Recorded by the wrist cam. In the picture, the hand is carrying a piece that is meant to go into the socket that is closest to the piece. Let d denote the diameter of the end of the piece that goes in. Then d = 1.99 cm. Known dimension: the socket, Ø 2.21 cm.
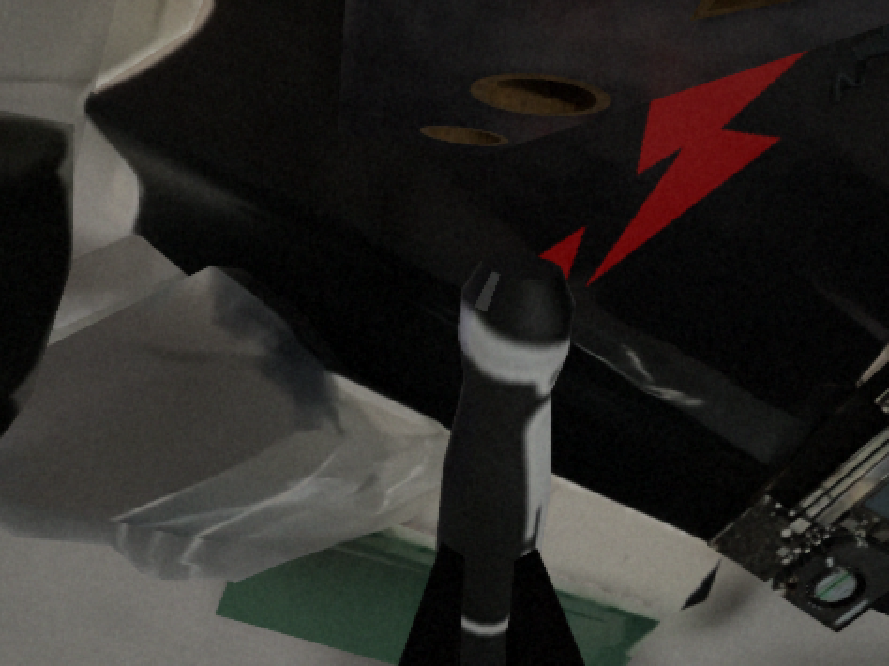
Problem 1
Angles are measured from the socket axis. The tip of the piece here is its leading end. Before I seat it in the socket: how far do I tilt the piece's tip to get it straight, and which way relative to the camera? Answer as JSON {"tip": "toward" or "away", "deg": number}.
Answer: {"tip": "away", "deg": 12}
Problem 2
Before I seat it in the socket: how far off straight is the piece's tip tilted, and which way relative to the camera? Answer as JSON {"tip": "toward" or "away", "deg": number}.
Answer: {"tip": "toward", "deg": 12}
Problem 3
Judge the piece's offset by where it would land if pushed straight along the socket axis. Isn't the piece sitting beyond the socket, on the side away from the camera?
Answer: No
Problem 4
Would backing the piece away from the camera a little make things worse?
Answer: No
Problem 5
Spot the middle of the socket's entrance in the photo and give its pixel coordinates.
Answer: (539, 98)
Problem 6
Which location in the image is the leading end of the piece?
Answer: (521, 264)
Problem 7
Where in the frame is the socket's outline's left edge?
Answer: (482, 92)
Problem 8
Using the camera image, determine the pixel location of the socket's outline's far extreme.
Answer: (537, 112)
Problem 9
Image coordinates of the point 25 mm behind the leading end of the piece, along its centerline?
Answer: (506, 393)
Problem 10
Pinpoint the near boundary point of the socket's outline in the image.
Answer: (541, 79)
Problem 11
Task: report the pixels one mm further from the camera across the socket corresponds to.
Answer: 1.5
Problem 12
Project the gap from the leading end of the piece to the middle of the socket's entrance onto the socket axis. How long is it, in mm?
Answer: 31.8 mm
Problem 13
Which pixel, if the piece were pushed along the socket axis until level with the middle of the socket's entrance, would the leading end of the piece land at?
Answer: (541, 83)
